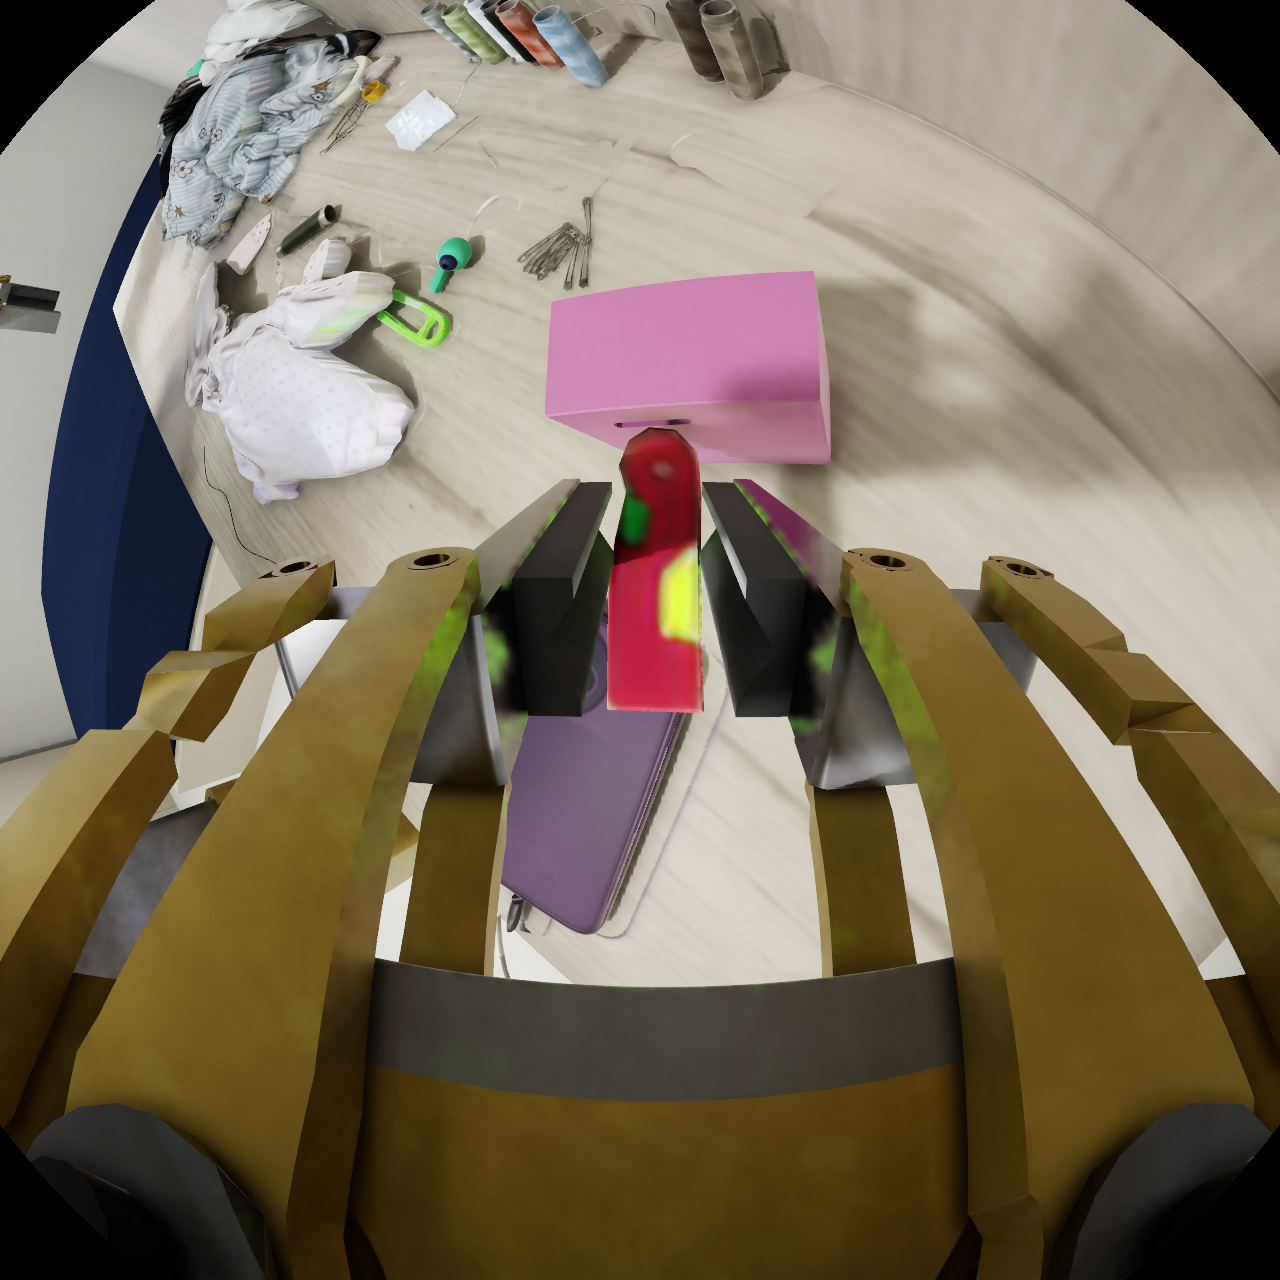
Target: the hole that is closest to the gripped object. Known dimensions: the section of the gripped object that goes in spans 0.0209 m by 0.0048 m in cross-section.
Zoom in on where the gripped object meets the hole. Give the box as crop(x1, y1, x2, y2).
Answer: crop(420, 370, 840, 790)
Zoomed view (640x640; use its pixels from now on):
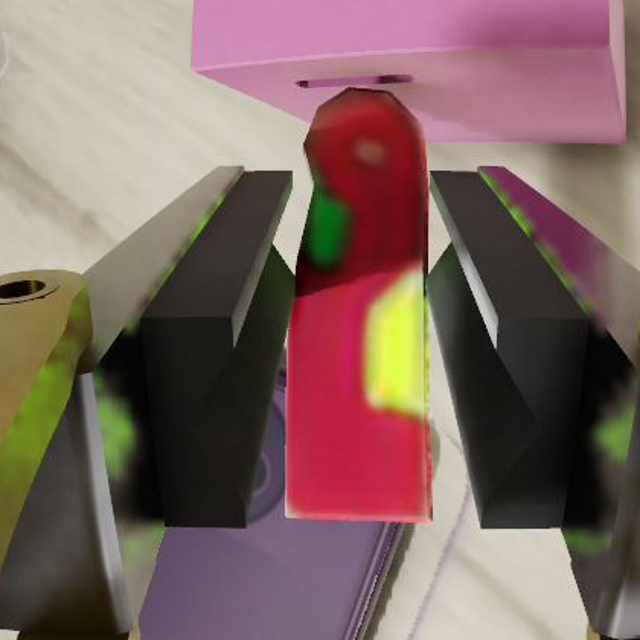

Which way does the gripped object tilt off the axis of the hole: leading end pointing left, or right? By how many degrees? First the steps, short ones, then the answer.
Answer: Leading end at [365, 89]
50 mm back along its center line: [363, 387]
If it were straight, that would be at [357, 385]
The difference has a component of 4.7 px right
At about 6.1 px/mm, that's 4.7 / 6.1 = 0.8 mm
Its tail end leans asin(0.8 / 50) = 1° that way, so its leading end points left
=> left, 1°

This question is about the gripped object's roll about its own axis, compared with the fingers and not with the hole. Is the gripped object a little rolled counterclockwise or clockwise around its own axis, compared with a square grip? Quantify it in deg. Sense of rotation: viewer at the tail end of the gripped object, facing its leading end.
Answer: counterclockwise, 1°

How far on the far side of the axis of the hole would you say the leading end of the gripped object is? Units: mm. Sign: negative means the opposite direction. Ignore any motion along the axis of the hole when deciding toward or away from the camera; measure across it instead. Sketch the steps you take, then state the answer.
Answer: Leading end at [365, 89], hole at [354, 81]
Gap along the axis ≈ 2.5 mm
Pushed straight in, it lands at [365, 75]
Its miss has a component of 5.9 px to the near side
Scale that way ≈ 1.38 px/mm
Offset = 5.9 / 1.38 = 4.3 mm
=> -4.3

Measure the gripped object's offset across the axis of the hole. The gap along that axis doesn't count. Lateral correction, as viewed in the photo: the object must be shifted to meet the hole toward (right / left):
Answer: Left

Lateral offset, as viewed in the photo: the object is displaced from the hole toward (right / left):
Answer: Right

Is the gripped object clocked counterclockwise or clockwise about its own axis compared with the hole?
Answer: clockwise

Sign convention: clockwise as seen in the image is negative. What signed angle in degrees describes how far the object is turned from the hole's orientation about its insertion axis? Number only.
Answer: -18

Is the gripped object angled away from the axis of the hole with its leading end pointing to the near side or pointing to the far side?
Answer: far side

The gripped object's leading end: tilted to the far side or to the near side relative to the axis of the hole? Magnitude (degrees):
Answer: far side, 8°

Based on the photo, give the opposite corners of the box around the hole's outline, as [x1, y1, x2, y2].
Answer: [296, 74, 414, 88]

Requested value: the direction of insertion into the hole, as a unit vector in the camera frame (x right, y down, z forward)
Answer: [0.02, -0.99, -0.15]

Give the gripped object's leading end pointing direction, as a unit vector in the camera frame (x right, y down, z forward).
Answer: [0.01, -1.00, -0.01]
